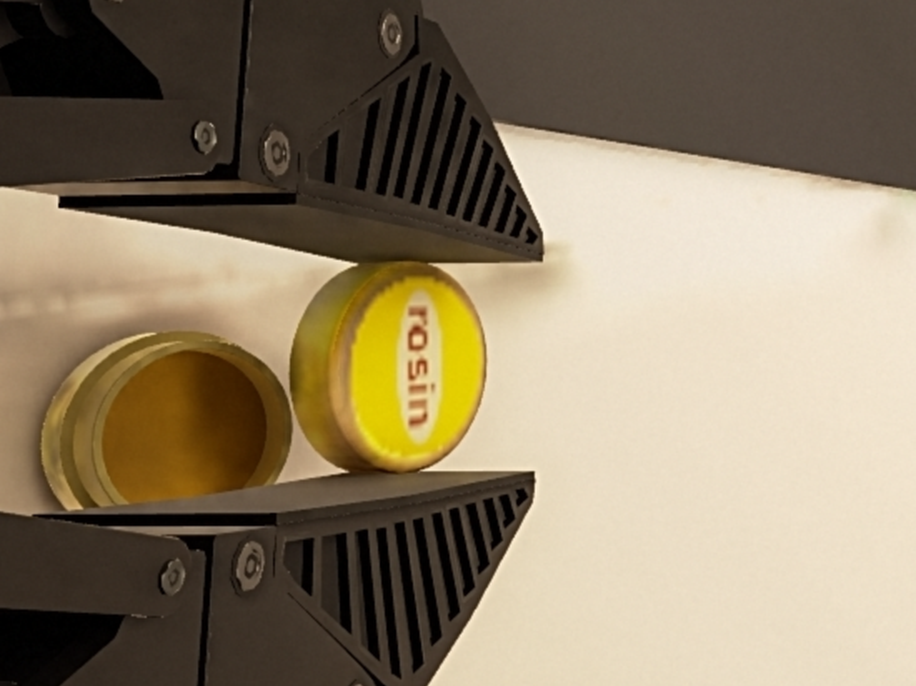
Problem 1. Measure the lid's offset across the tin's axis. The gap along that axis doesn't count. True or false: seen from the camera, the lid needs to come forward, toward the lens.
True
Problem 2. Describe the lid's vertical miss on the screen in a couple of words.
Too far up
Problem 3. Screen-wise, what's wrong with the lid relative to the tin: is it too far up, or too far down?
It's too far up on the screen.
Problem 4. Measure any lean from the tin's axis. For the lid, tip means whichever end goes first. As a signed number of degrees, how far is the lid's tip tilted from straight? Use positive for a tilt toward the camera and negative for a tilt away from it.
+17.3°
